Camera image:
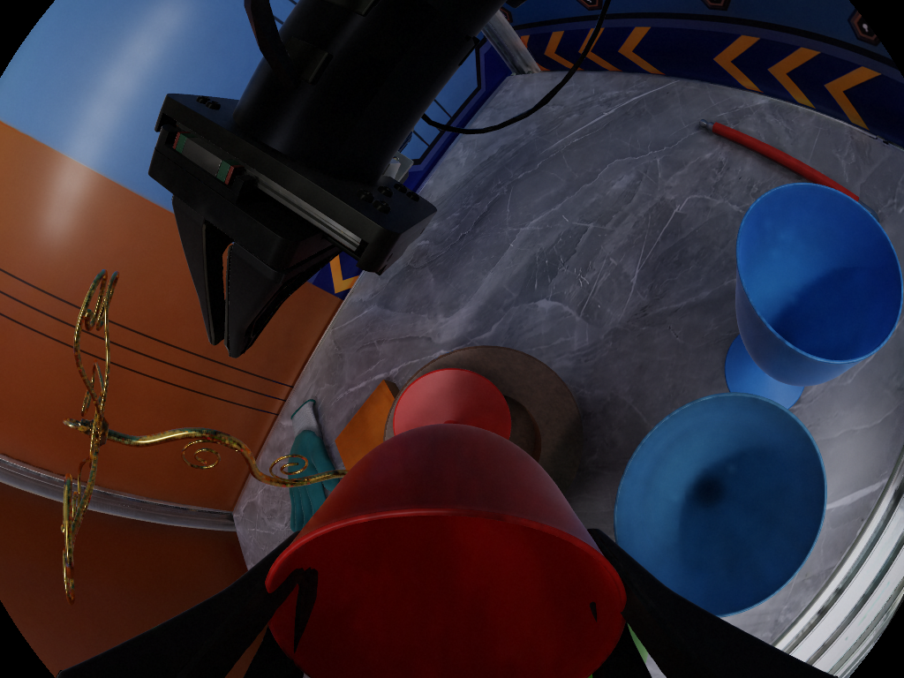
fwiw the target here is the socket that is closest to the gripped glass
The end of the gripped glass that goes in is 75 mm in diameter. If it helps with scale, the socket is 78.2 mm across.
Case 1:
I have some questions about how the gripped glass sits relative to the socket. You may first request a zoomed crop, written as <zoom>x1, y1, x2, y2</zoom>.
<zoom>300, 228, 750, 678</zoom>
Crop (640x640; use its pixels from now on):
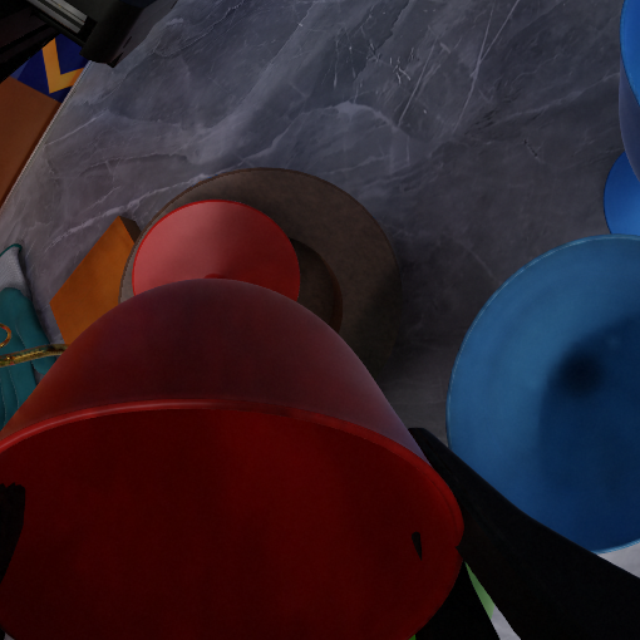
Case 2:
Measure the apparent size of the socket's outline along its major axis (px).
161 px
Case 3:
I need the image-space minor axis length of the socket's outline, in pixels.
151 px
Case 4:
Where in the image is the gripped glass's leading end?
(215, 281)
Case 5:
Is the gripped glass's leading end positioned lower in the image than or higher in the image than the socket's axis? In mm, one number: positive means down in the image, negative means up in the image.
-19.7
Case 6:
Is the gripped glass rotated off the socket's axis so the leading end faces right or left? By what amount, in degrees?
right, 0.5 degrees
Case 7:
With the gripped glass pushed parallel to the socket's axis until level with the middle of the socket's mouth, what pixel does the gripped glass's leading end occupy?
(216, 274)
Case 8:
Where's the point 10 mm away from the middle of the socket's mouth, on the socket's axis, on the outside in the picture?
(265, 320)
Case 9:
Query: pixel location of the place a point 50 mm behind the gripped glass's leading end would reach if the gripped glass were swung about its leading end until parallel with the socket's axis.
(215, 313)
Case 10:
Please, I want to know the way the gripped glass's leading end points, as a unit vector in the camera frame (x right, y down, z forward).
[0.01, -0.08, 1.00]
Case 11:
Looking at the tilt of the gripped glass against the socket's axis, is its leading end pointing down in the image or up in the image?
up
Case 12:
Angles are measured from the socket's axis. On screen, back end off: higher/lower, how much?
Lower, 5.5°
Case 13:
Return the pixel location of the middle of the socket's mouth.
(263, 313)
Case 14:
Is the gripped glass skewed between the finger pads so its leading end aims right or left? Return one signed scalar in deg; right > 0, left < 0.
0.7
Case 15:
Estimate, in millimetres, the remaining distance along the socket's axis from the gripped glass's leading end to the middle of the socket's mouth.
14.8 mm
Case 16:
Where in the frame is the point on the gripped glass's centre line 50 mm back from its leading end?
(214, 326)
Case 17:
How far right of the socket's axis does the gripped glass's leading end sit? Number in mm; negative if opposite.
-22.9
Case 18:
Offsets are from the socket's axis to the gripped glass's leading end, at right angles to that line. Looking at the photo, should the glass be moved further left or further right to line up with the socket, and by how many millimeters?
Further right, 22.9 mm
